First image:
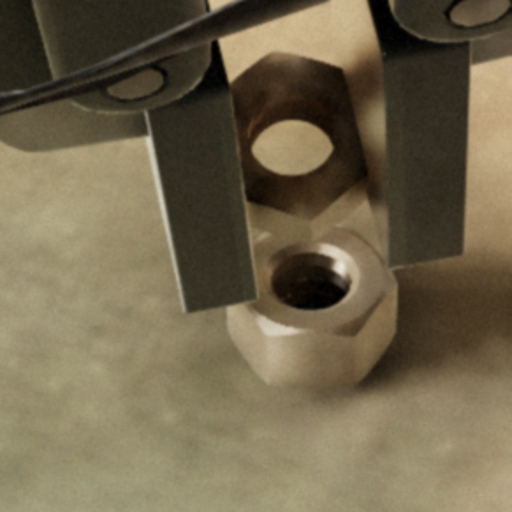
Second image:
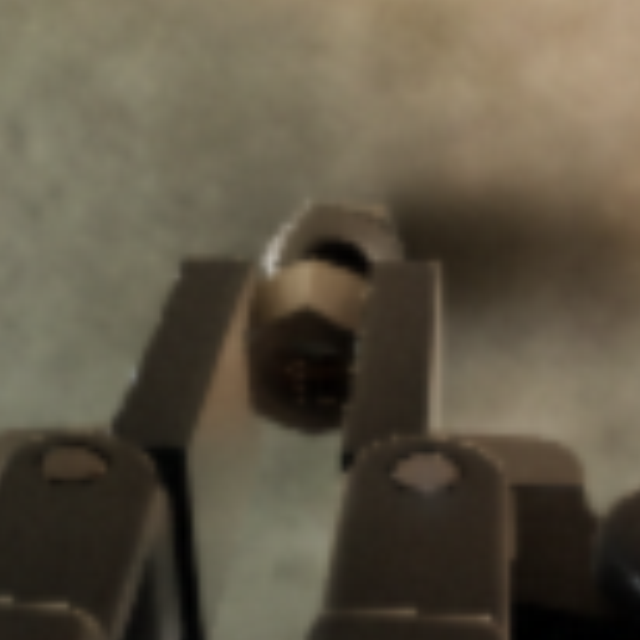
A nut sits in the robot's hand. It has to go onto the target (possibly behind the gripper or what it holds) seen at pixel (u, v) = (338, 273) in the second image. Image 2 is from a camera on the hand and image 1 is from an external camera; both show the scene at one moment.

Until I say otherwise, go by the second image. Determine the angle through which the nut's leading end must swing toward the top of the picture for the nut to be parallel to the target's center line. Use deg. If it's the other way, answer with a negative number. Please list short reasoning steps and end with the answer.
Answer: Leading end at [317, 321]
10 mm back along its center line: [307, 386]
If it were straight, that would be at [316, 342]
The difference has a component of 46.9 px toward the bottom of the picture
At about 10.37 px/mm, that's 46.9 / 10.37 = 4.5 mm
Its tail end leans asin(4.5 / 10) = 27° that way, so its leading end points toward the top of the picture
Answer: -27
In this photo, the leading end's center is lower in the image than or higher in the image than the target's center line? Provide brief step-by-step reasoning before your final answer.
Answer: Leading end at [317, 321], target at [338, 273]
Gap along the axis ≈ 17.9 mm
Pushed straight on, it lands at [320, 289]
Its miss has a component of 15.3 px toward the bottom of the picture
Scale that way ≈ 8.98 px/mm
Offset = 15.3 / 8.98 = 1.7 mm
Answer: Lower
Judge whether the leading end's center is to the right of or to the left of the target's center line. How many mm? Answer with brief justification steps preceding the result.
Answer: Leading end at [317, 321], target at [338, 273]
Gap along the axis ≈ 17.9 mm
Pushed straight on, it lands at [320, 289]
Its miss has a component of 17.7 px to the left
Scale that way ≈ 9.16 px/mm
Offset = 17.7 / 9.16 = 1.9 mm
Answer: Left, 1.9 mm
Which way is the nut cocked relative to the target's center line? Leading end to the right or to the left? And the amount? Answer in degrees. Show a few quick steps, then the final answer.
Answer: Leading end at [317, 321]
10 mm back along its center line: [307, 386]
If it were straight, that would be at [316, 342]
The difference has a component of 9.4 px to the left
At about 10.72 px/mm, that's 9.4 / 10.72 = 0.9 mm
Its tail end leans asin(0.9 / 10) = 5° that way, so its leading end points to the right
Answer: Right, 5 deg
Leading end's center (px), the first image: [292, 161]
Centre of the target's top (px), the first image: [311, 276]
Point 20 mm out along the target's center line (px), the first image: [309, 129]
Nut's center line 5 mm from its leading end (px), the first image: [292, 145]
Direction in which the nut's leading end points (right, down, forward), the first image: [0.25, 0.28, 0.93]
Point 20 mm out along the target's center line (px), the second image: [337, 308]
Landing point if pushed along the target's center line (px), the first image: [294, 291]
